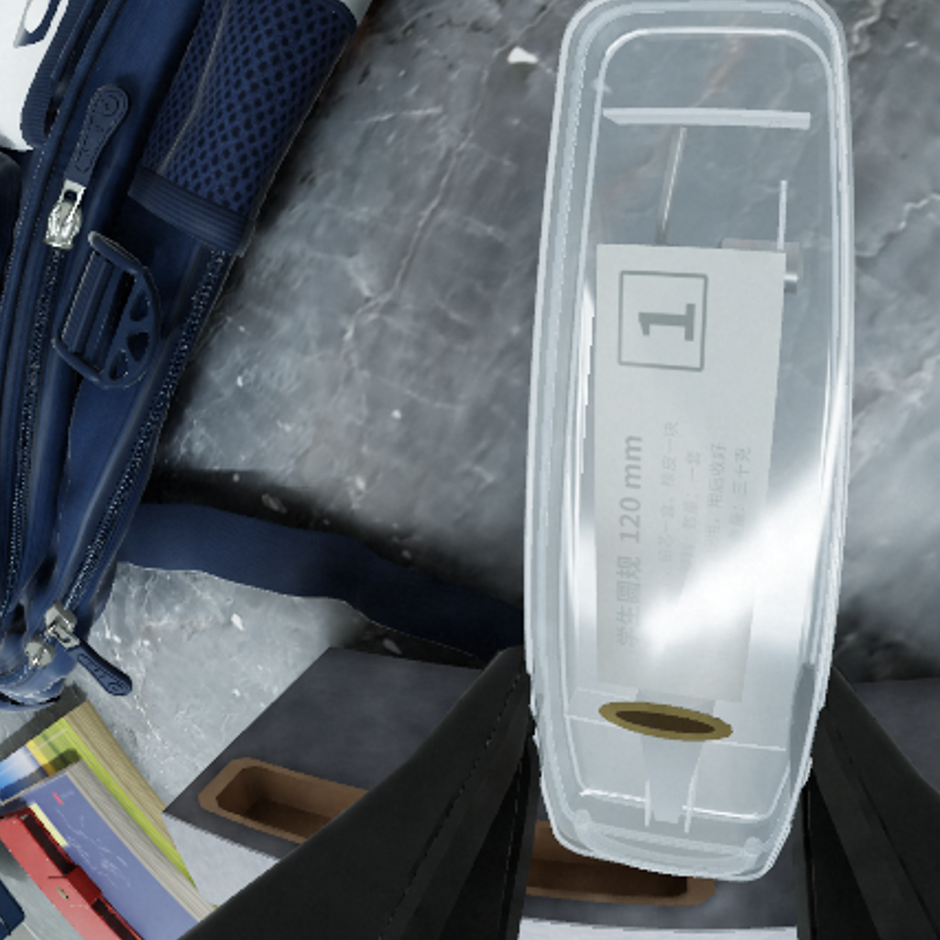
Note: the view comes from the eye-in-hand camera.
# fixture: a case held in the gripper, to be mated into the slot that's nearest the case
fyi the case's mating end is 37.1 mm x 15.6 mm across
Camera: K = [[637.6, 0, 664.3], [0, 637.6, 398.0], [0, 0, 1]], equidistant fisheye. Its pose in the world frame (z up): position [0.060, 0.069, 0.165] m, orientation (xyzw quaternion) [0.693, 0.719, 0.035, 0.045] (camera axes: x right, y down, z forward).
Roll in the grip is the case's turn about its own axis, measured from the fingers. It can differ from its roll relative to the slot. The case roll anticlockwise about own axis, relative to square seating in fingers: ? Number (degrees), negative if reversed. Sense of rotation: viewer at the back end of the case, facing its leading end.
-10
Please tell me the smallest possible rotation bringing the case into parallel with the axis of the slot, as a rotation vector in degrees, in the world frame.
[0, -9, 0]
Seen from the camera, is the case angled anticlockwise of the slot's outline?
No
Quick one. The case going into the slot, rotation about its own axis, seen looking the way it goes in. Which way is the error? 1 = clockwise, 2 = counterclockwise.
1
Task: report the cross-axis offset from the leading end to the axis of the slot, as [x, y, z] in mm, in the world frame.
[0.0, -14.3, -0.9]
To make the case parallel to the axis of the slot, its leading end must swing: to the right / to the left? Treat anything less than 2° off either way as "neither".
neither
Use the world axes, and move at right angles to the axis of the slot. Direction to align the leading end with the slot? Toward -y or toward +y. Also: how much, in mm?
-y, 14.3 mm
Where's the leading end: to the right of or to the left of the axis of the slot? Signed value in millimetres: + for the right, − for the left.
14.2
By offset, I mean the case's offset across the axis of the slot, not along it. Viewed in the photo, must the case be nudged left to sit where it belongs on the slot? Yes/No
Yes
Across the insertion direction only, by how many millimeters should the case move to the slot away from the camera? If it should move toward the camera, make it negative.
+1.7 mm
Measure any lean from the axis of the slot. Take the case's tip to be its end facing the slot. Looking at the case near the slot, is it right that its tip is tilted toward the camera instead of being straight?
No
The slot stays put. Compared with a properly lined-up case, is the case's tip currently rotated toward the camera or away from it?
The tip is rotated 9° away from the camera.
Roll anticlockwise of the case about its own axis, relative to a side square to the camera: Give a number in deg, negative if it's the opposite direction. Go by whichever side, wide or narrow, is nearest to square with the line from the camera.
-8
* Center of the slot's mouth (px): (591, 861)
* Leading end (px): (663, 866)
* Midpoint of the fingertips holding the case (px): (670, 691)
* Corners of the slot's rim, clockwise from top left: (504, 822), (690, 836), (691, 898), (485, 880)
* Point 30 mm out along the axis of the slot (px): (587, 752)
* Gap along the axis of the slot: 0.5 mm
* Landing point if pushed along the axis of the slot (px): (663, 868)
